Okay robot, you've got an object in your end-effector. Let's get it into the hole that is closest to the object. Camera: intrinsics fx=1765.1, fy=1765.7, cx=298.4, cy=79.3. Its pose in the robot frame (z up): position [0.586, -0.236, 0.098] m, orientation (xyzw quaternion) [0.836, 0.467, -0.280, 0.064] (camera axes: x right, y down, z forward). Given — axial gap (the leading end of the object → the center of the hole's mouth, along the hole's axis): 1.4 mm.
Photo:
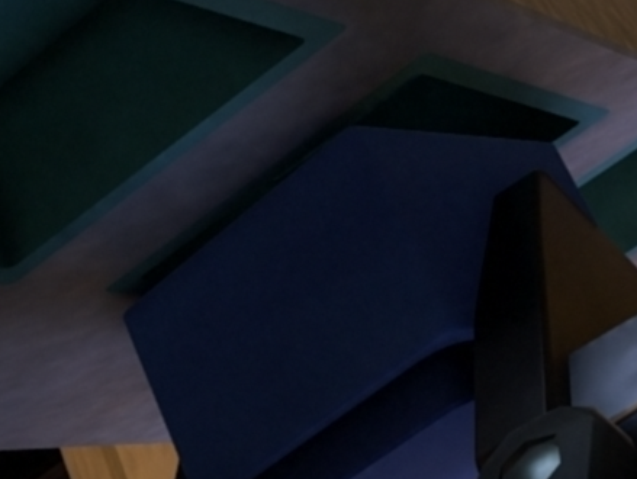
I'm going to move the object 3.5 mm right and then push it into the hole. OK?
Not yet. Roll the object 8 degrees clockwise, as seen from its back end. Then make that move, and guide it straight in.
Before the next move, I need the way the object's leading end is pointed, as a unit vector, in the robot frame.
[-1.00, 0.01, -0.01]
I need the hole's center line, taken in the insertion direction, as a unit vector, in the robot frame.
[-1.00, 0.00, 0.00]
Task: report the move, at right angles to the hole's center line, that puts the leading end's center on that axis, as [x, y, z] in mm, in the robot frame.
[0.0, 3.1, -1.9]
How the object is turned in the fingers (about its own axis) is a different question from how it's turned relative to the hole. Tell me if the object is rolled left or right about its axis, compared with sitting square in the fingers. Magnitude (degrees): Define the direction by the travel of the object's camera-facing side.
left, 9 degrees
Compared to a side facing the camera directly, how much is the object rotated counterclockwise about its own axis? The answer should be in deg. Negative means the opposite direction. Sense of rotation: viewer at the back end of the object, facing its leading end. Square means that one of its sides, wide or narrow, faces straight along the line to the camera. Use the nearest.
34
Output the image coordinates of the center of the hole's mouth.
[369, 196]
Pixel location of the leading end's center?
[341, 225]
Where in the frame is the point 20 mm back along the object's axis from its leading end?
[433, 418]
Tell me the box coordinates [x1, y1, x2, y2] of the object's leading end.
[117, 122, 555, 314]
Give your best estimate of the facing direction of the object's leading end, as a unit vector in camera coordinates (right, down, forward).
[-0.39, -0.82, 0.41]
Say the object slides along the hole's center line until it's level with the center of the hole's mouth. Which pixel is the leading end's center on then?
[335, 212]
